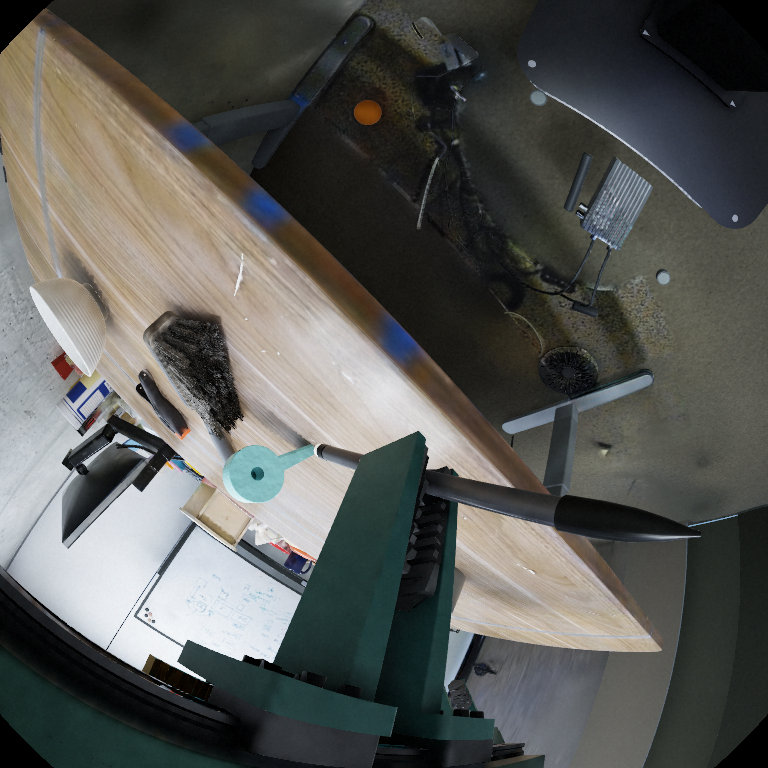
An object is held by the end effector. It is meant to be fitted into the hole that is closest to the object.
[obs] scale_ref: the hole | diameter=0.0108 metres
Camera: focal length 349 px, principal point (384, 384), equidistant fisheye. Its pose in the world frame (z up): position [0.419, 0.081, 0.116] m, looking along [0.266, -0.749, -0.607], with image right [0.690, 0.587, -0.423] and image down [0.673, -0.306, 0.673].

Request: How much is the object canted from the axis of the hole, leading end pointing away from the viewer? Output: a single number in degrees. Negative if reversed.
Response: 5
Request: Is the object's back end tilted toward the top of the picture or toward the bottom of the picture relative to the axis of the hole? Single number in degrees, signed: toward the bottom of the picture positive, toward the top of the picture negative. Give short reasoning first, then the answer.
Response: Leading end at (318, 449)
50 mm back along its center line: (378, 467)
If it were straight, that would be at (378, 429)
The difference has a component of 36.4 px toward the bottom of the picture
At about 2.73 px/mm, that's 36.4 / 2.73 = 13.3 mm
Its back end leans asin(13.3 / 50) = 15° that way, so its leading end points toward the top of the picture
So: 15
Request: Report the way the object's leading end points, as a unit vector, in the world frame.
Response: [-0.17, -0.96, -0.22]
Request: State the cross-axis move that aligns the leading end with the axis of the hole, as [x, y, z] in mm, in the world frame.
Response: [2.9, 0.0, 0.2]
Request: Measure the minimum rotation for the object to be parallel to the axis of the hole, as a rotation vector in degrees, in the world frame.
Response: [-13, 0, 10]
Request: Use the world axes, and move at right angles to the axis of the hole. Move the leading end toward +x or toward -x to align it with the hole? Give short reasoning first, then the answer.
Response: Move toward the bottom of the picture ≈ 2.5 mm, along [0.82, 0.00, 0.57]
Move away from the viewer ≈ 1.5 mm, along [0.57, 0.00, -0.82]
x: 2.5 × 0.82 + 1.5 × 0.57 = 2.9 mm
So: +x
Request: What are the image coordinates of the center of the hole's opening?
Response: (257, 473)
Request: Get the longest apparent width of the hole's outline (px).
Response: 14
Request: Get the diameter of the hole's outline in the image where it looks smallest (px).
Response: 13
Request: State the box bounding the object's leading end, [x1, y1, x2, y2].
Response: [313, 443, 324, 456]
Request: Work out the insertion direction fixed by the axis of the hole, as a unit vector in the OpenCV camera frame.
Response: [-0.59, 0.31, 0.75]
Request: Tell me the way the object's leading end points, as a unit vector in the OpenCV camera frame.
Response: [-0.59, 0.03, 0.81]
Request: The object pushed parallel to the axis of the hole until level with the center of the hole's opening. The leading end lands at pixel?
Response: (254, 471)
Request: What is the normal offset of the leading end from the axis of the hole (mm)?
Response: 2.9
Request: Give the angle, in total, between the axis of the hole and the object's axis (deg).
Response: 16
